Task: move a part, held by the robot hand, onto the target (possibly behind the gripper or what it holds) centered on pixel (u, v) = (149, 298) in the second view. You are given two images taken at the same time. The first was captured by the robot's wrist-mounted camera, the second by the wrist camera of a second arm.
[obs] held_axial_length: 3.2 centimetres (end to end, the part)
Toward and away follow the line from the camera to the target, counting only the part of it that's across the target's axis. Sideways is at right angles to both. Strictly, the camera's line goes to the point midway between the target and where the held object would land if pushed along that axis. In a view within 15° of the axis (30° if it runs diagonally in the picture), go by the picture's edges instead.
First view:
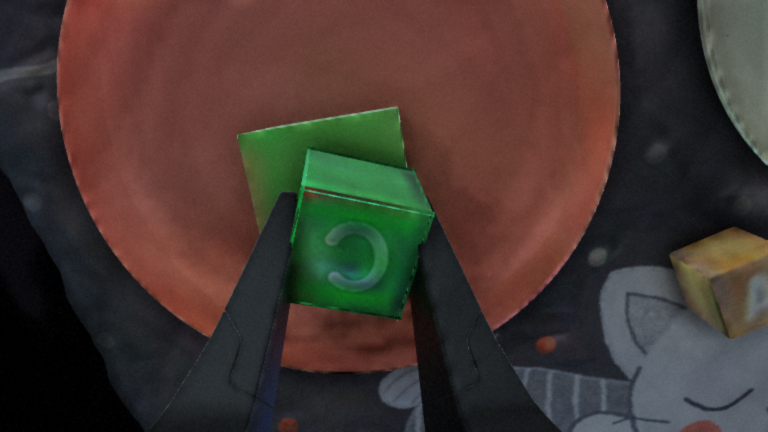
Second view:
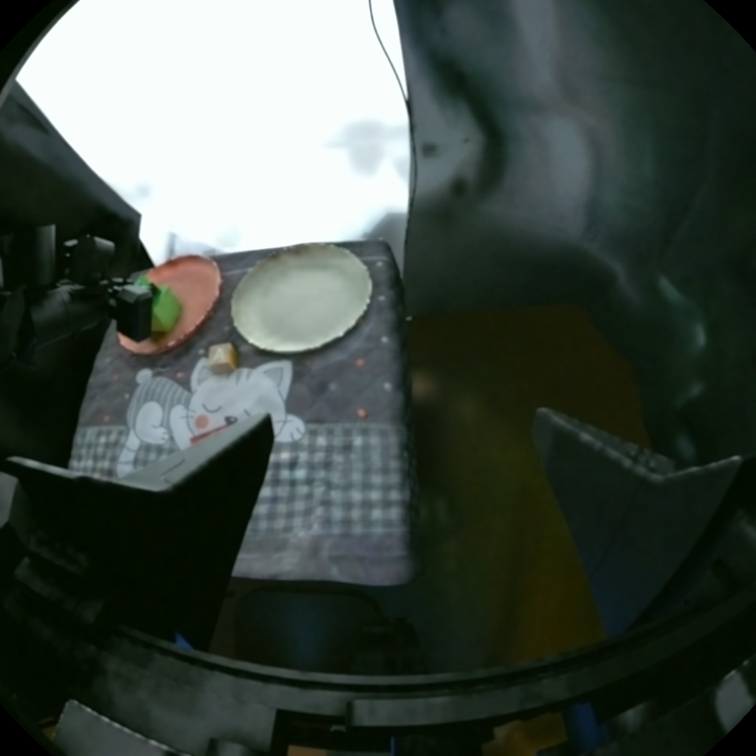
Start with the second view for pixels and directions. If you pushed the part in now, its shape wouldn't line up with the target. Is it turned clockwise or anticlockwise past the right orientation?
It's turned clockwise past it.

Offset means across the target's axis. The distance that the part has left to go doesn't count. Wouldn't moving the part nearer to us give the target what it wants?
No

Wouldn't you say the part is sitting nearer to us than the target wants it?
Yes

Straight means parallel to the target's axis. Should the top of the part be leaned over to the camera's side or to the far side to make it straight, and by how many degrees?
To the far side, 9 degrees.

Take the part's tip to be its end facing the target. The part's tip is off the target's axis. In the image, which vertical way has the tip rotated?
Up

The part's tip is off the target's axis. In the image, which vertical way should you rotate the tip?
Down

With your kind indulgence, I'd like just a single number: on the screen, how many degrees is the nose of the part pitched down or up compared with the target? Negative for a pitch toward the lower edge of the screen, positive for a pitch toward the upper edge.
+6°
